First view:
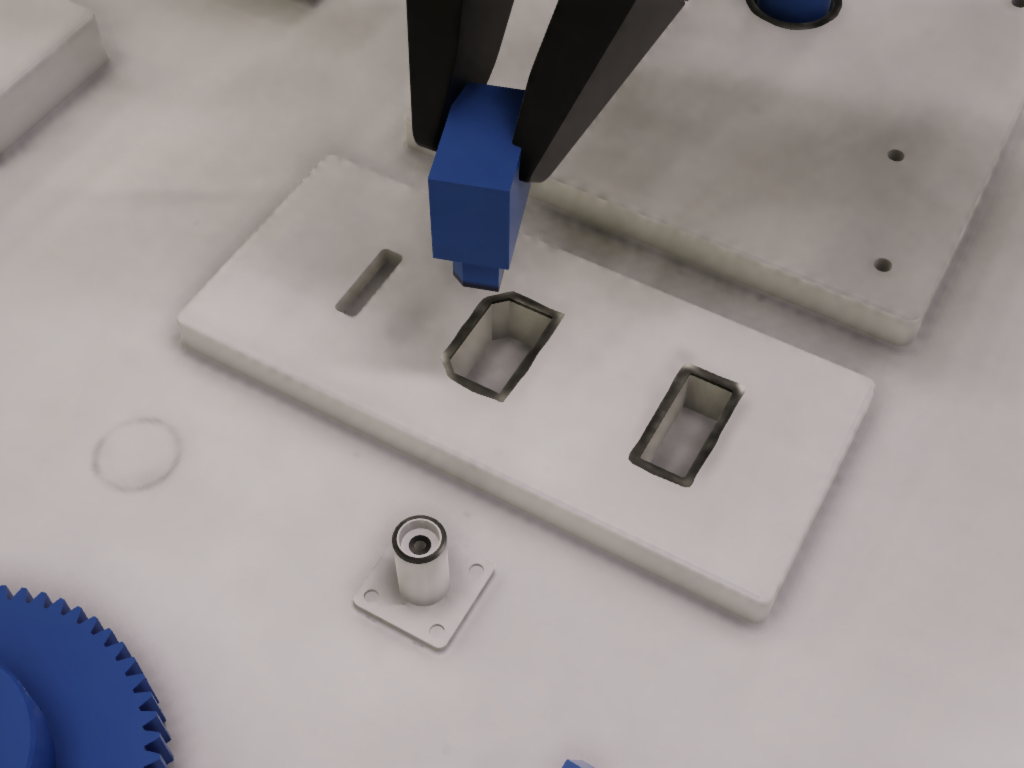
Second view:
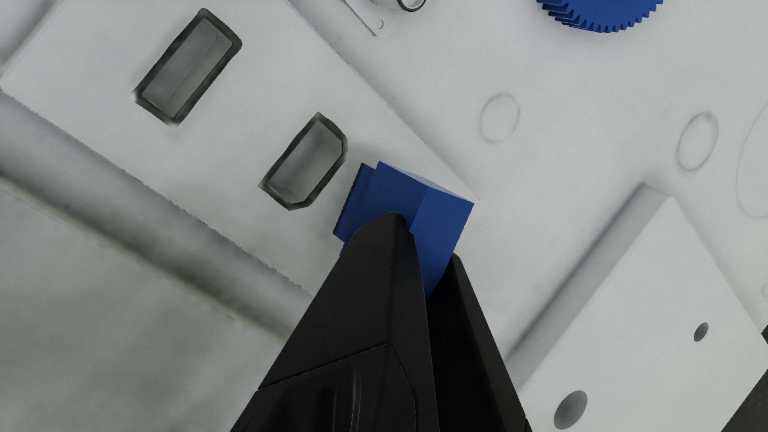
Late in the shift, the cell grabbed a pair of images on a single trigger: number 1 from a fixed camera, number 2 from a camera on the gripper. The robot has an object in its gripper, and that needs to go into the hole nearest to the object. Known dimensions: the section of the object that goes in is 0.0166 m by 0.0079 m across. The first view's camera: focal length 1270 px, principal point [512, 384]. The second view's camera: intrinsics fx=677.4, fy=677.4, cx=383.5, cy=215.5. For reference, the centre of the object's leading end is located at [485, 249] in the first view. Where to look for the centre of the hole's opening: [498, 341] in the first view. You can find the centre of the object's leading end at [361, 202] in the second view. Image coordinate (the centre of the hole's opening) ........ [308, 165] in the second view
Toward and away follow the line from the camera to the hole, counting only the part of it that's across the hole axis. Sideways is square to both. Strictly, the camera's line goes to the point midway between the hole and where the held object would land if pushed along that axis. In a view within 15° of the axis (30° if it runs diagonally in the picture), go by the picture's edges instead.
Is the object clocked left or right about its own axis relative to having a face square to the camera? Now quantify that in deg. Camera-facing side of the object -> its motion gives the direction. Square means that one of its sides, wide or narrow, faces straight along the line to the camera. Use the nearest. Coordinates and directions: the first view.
Left, 12 deg
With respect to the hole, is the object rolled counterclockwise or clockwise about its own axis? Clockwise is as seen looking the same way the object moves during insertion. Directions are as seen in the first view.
Counterclockwise
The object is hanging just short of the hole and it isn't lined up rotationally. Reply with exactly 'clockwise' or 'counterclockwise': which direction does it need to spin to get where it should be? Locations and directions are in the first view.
clockwise
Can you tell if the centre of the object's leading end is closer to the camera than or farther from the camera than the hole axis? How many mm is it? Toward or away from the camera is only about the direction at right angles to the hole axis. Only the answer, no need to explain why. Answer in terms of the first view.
Farther, 1.1 mm
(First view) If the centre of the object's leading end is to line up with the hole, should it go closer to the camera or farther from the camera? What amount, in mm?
Closer, 1.1 mm
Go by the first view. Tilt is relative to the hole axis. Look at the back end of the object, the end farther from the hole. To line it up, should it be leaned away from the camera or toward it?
Away
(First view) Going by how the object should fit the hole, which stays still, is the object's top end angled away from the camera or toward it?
The top end is angled 2 degrees toward the camera.
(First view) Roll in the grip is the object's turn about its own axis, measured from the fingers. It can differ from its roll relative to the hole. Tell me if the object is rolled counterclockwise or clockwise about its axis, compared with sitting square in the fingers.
Counterclockwise
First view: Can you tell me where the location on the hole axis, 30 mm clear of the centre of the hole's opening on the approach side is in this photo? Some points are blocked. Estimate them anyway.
[498, 225]
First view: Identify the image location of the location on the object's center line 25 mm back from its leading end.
[483, 139]
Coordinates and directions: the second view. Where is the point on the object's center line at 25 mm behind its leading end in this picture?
[426, 244]
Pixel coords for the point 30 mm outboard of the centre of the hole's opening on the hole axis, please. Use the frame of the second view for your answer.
[369, 208]
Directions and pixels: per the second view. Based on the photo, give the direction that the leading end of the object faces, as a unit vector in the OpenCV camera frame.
[-0.51, -0.33, 0.79]
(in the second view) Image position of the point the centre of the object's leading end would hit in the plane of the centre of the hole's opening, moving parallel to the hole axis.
[315, 170]
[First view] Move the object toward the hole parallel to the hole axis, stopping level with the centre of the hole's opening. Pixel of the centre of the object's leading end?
[486, 337]
